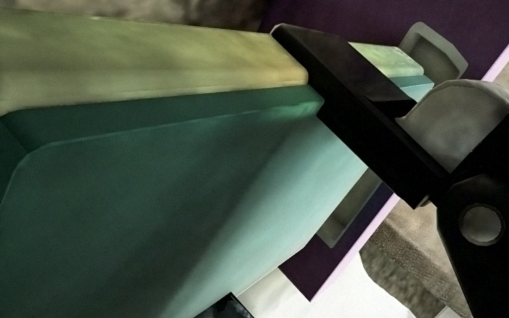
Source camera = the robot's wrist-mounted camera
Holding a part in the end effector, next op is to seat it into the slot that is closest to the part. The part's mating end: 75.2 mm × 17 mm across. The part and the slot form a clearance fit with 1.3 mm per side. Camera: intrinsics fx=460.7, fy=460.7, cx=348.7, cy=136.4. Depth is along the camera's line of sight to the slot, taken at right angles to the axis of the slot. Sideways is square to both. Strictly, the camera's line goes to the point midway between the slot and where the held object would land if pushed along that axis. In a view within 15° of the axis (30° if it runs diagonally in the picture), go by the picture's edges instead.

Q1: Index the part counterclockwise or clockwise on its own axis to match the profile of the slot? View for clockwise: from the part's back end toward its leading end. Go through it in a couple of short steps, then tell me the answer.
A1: Across its leading end, its midline runs from (328, 138) to (365, 172)
Matched to the slot, that would run from (328, 138) to (365, 171)
So it's rolled about 2° clockwise
Final answer: Counterclockwise
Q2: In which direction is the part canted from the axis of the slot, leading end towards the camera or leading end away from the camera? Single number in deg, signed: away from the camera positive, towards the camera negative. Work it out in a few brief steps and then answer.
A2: If it were straight, the part would be seen about 33° from end-on
It's seen about 27° from end-on
Its back end leans 33 - 27 = 6° towards the camera, so its leading end points away from the camera
Final answer: 6
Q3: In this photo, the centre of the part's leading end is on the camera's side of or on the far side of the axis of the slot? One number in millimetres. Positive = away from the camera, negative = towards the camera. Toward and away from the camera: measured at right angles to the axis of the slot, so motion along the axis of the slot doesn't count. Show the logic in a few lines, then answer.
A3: Leading end at (346, 154), slot at (370, 145)
Gap along the axis ≈ 7.0 mm
Pushed straight in, it lands at (357, 150)
Its miss has a component of 13.8 px away from the camera
Scale that way ≈ 2.57 px/mm
Offset = 13.8 / 2.57 = 5.4 mm
Final answer: 5.4
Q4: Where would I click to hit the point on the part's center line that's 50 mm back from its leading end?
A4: (255, 194)
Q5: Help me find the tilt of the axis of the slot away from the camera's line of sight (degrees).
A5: 30 degrees
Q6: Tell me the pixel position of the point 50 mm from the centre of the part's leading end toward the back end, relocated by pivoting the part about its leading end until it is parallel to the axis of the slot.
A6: (237, 199)
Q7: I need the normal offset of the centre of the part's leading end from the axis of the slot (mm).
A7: 5.4 mm
